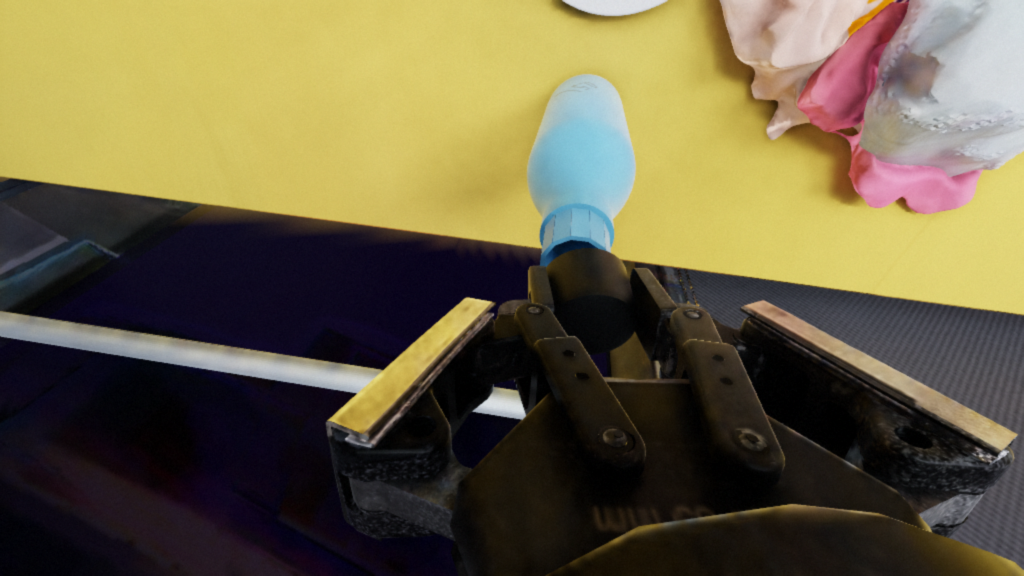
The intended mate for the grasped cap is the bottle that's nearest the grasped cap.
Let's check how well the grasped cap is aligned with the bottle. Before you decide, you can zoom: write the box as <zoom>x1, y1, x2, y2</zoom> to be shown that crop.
<zoom>500, 220, 640, 360</zoom>
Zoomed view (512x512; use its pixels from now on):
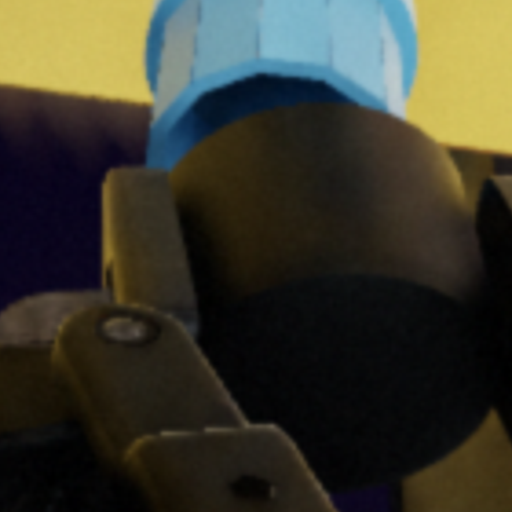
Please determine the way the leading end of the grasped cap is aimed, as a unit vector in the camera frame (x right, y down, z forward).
[0.01, -0.69, 0.73]
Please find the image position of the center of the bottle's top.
(274, 171)
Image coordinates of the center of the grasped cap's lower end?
(305, 224)
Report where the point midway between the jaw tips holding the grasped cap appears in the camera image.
(308, 242)
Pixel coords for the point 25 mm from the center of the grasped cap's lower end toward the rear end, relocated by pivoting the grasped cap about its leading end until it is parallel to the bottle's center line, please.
(304, 366)
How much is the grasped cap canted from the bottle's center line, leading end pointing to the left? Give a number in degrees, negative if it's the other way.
7
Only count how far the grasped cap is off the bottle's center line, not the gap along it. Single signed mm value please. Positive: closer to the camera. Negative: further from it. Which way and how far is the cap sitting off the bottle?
-3.9
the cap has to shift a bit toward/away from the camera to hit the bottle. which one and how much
toward, 3.9 mm
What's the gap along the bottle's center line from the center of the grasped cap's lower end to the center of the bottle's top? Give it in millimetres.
5.4 mm
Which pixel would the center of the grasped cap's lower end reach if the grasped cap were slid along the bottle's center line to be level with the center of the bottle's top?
(305, 198)
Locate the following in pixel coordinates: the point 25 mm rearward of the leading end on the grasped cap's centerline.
(331, 381)
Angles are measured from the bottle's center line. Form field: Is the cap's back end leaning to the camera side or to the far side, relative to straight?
The back end leans 5° to the far side.
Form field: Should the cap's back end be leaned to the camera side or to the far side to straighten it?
The back end should be leaned 5° to the camera side.
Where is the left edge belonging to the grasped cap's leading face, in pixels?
(148, 235)
